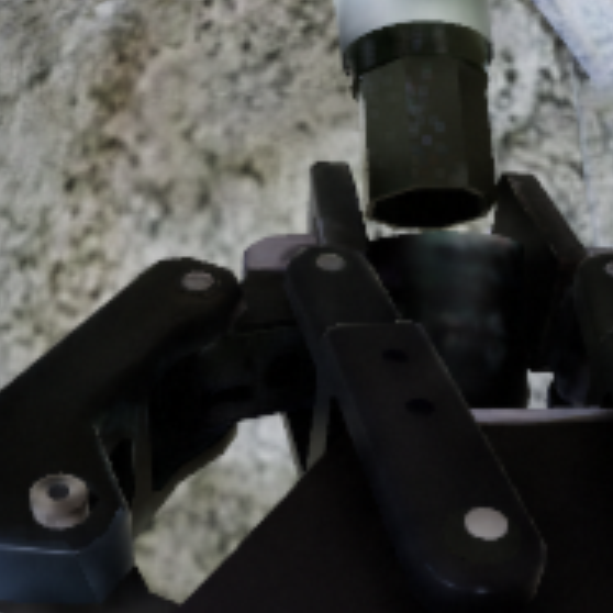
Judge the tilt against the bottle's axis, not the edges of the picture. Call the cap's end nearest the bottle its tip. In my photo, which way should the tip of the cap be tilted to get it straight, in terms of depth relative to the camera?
Away from the camera
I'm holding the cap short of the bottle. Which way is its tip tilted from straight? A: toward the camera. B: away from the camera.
A
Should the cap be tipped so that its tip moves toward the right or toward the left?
Its tip should move toward the left.
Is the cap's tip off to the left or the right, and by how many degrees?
The right, 2°
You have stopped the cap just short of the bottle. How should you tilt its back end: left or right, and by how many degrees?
Right, 2°
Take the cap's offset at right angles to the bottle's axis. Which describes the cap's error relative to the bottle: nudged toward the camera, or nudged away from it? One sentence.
It's nudged toward the camera.
